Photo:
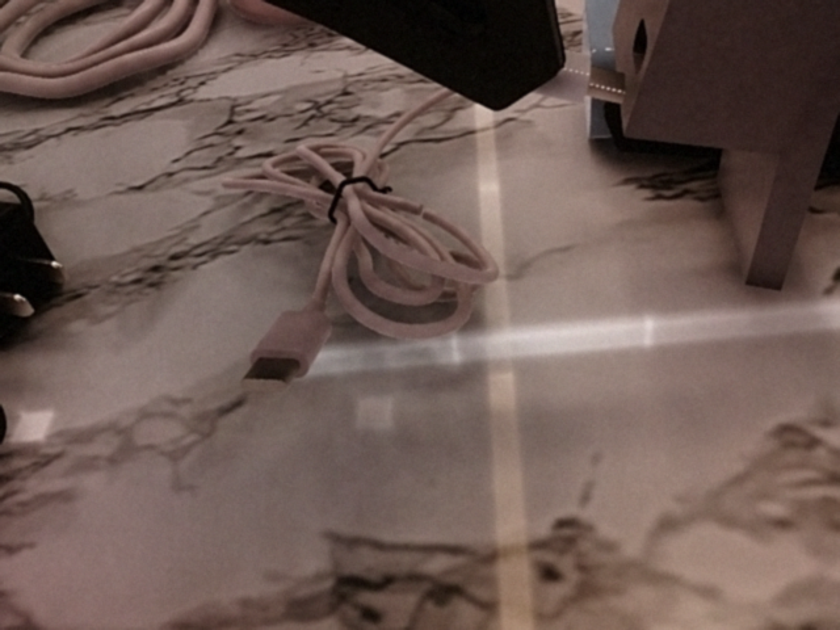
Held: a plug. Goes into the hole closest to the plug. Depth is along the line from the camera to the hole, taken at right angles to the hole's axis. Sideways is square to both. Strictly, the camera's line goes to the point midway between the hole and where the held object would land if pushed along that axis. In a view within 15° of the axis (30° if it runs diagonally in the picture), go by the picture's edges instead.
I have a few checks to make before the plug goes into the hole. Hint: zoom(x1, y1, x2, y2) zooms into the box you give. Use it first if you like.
zoom(500, 0, 710, 210)
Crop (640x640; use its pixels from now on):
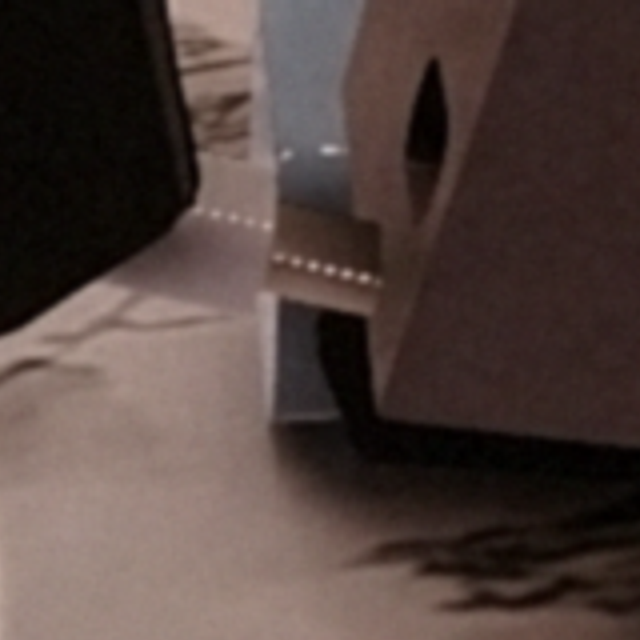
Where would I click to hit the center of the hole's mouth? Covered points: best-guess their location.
(425, 141)
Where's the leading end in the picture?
(375, 269)
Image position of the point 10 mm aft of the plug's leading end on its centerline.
(218, 233)
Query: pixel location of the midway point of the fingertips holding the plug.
(69, 163)
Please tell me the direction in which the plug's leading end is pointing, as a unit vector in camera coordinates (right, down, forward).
[0.97, 0.22, 0.00]
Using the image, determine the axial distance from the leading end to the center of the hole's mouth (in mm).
1.4 mm
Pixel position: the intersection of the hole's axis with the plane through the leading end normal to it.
(402, 139)
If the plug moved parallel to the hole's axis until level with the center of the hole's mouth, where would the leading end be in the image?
(398, 272)
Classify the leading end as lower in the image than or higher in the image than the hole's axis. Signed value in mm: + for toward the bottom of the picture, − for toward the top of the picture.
7.6
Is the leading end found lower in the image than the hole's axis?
yes
